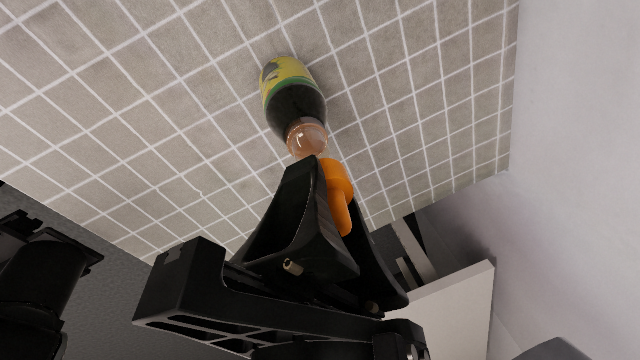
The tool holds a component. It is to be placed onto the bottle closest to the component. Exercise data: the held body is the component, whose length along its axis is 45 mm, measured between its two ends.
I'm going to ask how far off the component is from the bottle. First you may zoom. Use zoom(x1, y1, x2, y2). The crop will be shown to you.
zoom(230, 60, 430, 260)
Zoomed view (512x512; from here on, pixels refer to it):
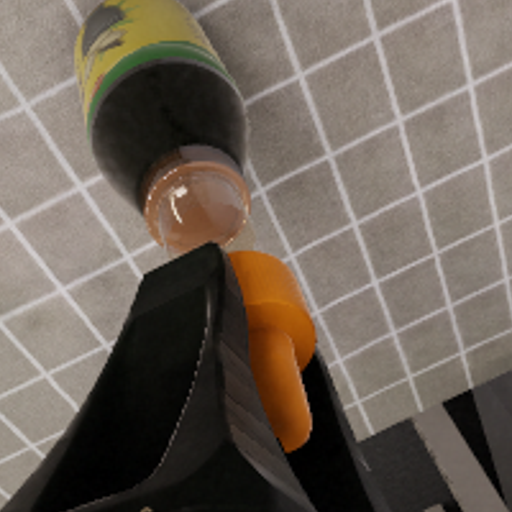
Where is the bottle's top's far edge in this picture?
(213, 250)
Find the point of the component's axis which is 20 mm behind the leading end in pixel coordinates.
(256, 358)
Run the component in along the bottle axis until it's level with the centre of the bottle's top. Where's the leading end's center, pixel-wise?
(199, 210)
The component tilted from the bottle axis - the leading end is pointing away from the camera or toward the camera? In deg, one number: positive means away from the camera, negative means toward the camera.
0
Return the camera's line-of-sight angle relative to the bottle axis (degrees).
33
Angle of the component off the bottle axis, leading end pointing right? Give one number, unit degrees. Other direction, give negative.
-1
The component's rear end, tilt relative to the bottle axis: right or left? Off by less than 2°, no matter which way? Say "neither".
neither
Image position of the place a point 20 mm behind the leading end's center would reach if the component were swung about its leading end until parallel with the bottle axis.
(255, 358)
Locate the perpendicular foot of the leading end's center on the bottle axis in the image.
(235, 309)
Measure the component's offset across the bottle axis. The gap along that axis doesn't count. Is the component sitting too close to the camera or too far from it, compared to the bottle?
Too close
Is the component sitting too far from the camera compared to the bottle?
No
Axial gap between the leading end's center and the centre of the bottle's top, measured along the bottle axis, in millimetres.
43.4 mm
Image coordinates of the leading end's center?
(234, 303)
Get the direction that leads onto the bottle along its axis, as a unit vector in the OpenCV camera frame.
[-0.23, -0.62, 0.75]
